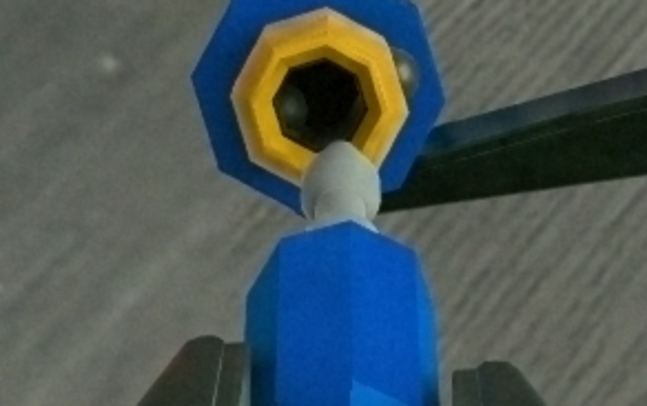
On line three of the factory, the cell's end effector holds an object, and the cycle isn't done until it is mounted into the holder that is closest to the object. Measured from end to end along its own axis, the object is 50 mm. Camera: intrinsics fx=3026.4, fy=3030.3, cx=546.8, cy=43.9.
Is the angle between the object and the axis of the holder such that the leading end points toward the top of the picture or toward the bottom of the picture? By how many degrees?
20 degrees up
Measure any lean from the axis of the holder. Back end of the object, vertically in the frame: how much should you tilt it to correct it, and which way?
20°, up
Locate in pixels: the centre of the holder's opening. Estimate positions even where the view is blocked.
[320, 105]
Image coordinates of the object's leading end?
[340, 152]
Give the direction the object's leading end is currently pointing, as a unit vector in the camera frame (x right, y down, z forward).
[-0.06, -0.42, 0.91]
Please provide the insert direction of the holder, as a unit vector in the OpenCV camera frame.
[-0.06, -0.08, 1.00]
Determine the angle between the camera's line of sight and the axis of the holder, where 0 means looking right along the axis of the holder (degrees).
6
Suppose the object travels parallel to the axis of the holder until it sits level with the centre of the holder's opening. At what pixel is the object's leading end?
[343, 105]
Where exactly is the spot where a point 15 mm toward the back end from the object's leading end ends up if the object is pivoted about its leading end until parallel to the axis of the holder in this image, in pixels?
[338, 185]
